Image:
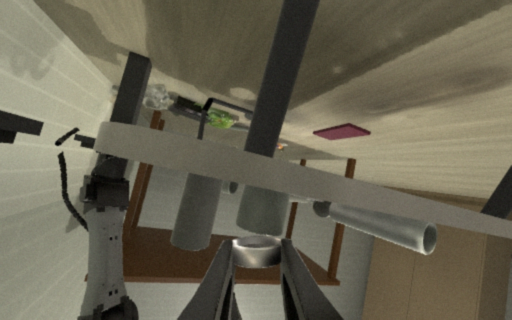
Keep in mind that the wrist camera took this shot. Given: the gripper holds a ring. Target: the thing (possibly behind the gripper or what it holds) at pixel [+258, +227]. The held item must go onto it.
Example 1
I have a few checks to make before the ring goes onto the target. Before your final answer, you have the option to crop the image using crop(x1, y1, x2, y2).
crop(190, 200, 300, 310)
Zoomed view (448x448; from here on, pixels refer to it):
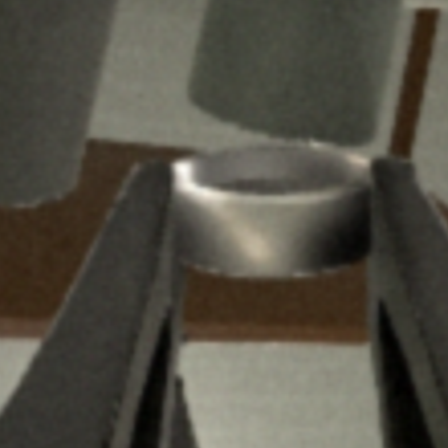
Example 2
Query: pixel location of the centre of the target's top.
(280, 111)
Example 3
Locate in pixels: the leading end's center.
(271, 168)
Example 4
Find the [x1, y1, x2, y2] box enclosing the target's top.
[185, 81, 376, 148]
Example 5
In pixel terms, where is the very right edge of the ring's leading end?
(378, 169)
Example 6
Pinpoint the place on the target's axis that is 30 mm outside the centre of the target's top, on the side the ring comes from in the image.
(231, 342)
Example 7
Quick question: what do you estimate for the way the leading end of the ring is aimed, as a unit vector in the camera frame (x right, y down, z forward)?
[-0.01, -0.99, 0.15]
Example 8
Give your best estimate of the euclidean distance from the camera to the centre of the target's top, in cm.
11.2 cm
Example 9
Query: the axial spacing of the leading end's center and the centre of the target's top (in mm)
5.1
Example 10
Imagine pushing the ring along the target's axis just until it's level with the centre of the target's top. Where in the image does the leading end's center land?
(280, 126)
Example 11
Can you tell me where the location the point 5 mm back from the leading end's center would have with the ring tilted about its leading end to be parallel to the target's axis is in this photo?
(263, 209)
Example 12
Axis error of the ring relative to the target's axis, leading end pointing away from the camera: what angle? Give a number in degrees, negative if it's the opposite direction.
3
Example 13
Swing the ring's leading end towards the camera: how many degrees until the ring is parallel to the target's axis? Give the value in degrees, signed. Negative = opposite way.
3
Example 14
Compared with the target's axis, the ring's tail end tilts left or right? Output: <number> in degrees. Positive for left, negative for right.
-13
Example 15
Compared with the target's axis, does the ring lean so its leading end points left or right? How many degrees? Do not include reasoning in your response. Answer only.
13° left
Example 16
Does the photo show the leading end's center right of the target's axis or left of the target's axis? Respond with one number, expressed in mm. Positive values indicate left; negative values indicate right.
-0.4
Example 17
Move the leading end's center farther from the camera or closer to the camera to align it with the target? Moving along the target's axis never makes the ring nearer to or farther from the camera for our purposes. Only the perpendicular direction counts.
farther
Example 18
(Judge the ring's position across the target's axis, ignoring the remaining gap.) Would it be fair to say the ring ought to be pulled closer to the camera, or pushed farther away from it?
pushed
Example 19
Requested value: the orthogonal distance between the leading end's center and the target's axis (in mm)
7.4
